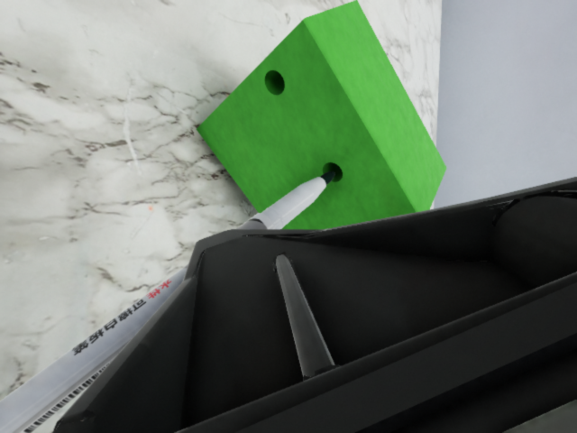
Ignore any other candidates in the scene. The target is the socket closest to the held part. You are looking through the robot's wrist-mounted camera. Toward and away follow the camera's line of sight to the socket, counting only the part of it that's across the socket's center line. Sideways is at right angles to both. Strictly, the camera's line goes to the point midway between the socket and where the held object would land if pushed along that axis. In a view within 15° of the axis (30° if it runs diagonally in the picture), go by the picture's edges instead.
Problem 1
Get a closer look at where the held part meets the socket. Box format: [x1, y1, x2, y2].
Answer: [270, 130, 370, 230]
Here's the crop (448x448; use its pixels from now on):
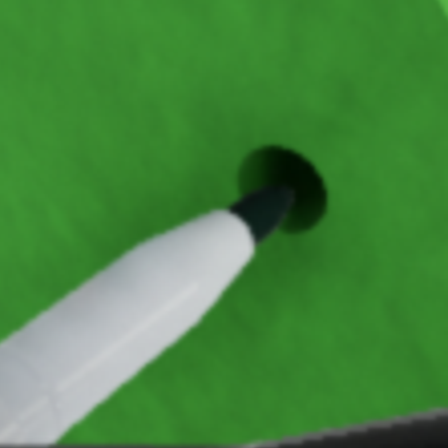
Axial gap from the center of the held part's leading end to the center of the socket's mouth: 4 mm
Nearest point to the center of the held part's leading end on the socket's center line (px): [262, 211]
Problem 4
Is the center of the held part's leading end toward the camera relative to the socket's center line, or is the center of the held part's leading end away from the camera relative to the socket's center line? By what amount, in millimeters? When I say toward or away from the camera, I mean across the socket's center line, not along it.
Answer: 4 mm toward
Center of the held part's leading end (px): [288, 191]
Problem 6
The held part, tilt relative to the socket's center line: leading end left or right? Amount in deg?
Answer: 8.5° right
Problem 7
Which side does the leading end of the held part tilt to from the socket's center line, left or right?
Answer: Right
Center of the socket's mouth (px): [281, 190]
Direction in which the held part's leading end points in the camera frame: [0.68, -0.54, 0.50]
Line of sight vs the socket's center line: 39.2°
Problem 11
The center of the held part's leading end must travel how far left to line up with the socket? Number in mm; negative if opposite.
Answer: 1
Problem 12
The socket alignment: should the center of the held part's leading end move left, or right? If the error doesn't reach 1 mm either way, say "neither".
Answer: neither
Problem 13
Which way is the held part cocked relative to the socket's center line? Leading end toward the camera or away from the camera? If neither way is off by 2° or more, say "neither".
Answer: Toward
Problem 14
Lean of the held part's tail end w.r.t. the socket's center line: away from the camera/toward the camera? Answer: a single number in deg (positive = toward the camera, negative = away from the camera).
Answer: -9.1
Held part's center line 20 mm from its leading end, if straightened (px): [189, 303]
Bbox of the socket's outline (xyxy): [237, 146, 327, 232]
